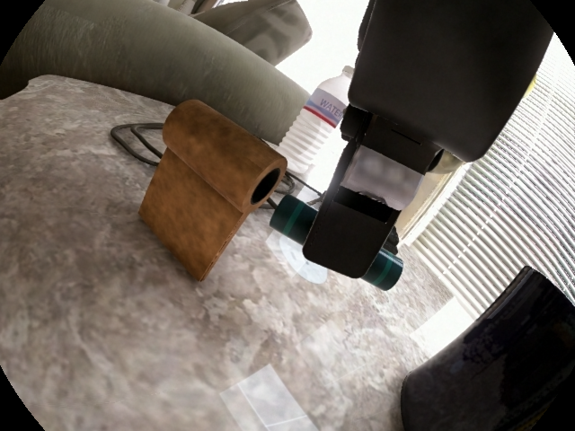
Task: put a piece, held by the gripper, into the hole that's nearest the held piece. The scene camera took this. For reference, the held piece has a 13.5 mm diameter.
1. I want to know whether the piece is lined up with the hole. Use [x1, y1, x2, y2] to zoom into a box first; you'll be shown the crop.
[230, 160, 430, 360]
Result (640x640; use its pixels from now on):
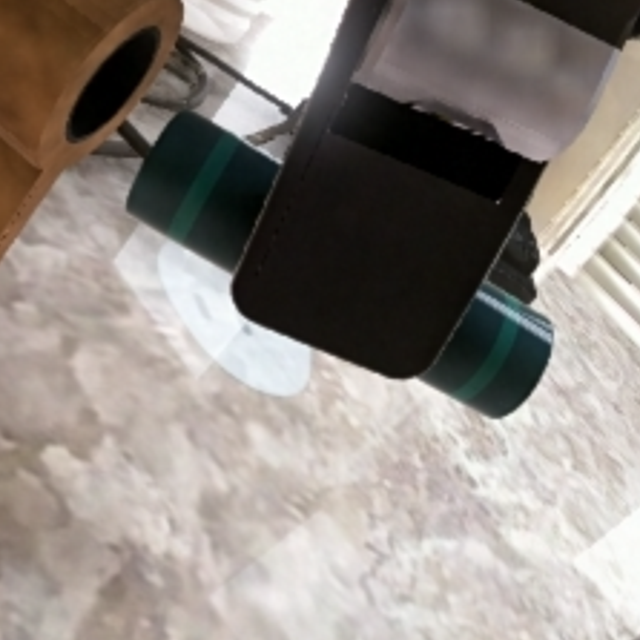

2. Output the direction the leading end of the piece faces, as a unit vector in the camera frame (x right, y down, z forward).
[-0.86, -0.50, 0.08]

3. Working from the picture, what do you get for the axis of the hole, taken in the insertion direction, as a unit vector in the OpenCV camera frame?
[-0.77, -0.62, 0.15]

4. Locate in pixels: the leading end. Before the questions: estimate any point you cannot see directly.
(151, 157)

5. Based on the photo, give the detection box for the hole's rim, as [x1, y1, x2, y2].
[70, 32, 156, 137]

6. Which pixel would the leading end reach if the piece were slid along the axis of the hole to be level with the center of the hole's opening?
(97, 114)

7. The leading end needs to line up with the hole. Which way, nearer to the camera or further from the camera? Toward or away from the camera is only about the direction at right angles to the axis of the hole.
Nearer

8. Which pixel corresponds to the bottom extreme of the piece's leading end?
(120, 211)

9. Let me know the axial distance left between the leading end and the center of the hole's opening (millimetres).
8 mm

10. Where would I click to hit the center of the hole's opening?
(114, 86)

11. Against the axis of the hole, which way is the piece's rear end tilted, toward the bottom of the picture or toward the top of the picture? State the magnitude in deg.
Up, 9°

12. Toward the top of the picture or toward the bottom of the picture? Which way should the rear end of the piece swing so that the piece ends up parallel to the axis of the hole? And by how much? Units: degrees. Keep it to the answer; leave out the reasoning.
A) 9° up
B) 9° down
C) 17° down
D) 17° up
B

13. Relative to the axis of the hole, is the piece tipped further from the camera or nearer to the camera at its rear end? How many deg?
Further, 4°

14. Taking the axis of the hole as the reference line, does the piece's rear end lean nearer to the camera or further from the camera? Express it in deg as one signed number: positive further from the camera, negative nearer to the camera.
4

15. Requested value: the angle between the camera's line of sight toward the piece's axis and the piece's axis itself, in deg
82°

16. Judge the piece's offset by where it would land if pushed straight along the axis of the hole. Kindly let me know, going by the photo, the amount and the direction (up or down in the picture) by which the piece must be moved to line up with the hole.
Up, 4 mm

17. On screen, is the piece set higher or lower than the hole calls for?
lower
